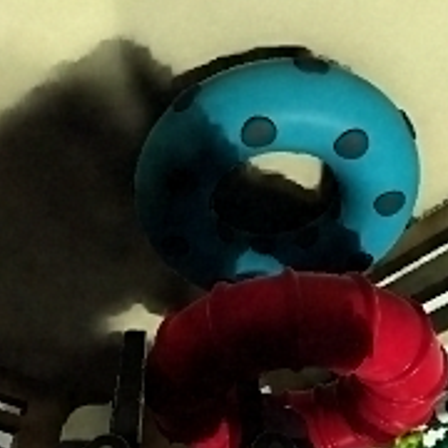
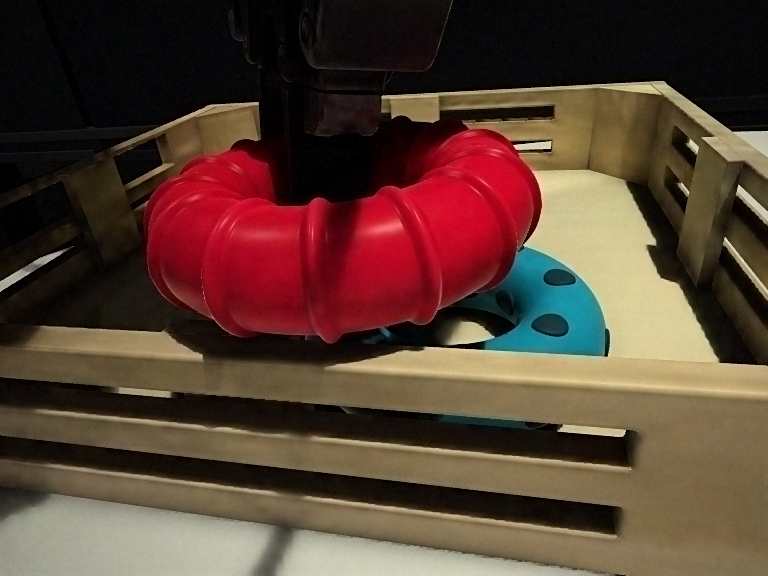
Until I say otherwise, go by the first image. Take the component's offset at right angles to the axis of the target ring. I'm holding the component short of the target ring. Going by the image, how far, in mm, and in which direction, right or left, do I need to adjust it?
3.9 mm, right
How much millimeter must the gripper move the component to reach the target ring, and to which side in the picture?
3.9 mm to the right
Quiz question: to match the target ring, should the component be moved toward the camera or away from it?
Toward it
